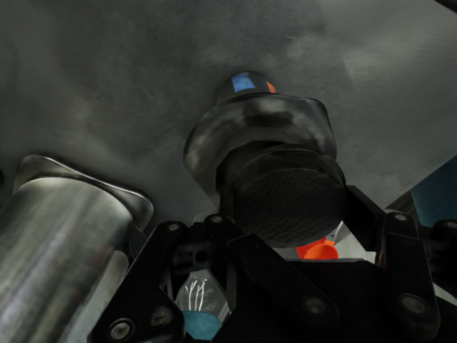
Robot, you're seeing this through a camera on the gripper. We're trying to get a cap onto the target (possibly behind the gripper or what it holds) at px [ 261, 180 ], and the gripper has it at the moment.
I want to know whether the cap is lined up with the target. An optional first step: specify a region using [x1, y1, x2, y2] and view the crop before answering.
[130, 70, 370, 310]
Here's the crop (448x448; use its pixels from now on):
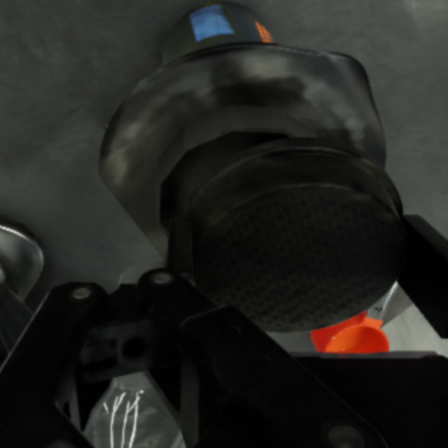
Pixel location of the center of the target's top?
(245, 206)
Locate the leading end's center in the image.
(288, 229)
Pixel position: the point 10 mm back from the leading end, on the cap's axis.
(293, 249)
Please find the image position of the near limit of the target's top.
(225, 128)
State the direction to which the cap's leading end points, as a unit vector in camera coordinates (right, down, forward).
[0.00, -0.62, 0.79]
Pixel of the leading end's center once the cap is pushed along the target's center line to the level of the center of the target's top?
(285, 220)
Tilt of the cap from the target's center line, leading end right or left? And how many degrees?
1° right
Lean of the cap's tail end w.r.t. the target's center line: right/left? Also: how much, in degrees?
1° left
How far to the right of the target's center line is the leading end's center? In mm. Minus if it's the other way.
12.5
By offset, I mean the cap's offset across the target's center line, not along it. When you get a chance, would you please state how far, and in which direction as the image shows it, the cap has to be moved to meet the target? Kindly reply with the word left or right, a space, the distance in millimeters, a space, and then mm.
left 12.5 mm
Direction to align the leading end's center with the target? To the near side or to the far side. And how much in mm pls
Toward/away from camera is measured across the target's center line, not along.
10.1 mm to the near side
